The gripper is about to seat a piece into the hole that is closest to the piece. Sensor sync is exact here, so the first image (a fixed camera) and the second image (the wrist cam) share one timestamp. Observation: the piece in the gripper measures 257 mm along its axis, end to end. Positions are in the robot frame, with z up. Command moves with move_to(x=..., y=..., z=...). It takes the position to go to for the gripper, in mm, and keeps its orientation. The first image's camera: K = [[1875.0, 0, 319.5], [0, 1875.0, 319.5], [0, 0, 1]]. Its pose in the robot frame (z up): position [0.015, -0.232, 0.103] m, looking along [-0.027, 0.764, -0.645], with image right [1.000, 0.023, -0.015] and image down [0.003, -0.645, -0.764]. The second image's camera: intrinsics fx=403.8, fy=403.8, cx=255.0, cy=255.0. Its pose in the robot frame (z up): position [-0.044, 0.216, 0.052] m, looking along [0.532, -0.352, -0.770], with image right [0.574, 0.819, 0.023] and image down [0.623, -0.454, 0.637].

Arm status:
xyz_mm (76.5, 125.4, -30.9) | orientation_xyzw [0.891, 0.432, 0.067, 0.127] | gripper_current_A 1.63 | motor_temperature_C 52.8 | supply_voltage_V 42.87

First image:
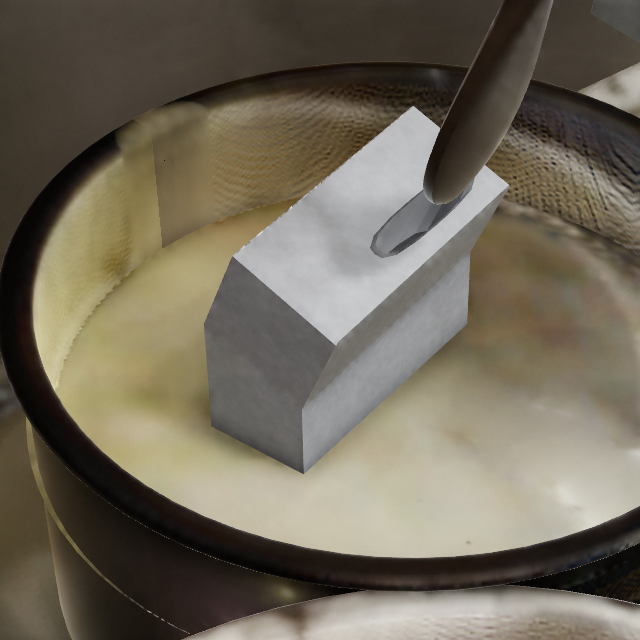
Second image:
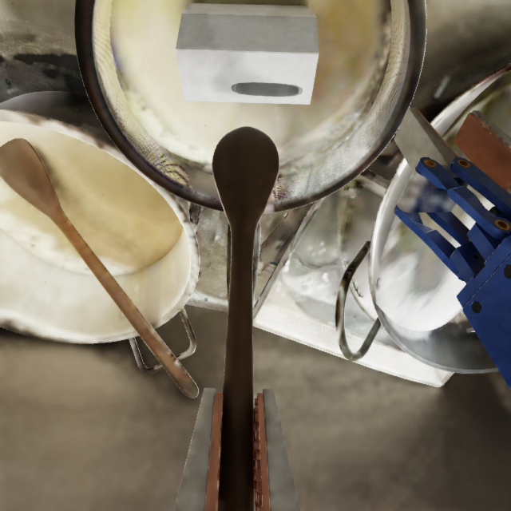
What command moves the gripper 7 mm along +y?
move_to(x=76.5, y=132.4, z=-30.9)
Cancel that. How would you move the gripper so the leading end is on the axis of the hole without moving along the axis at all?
move_to(x=78.1, y=138.3, z=-27.8)
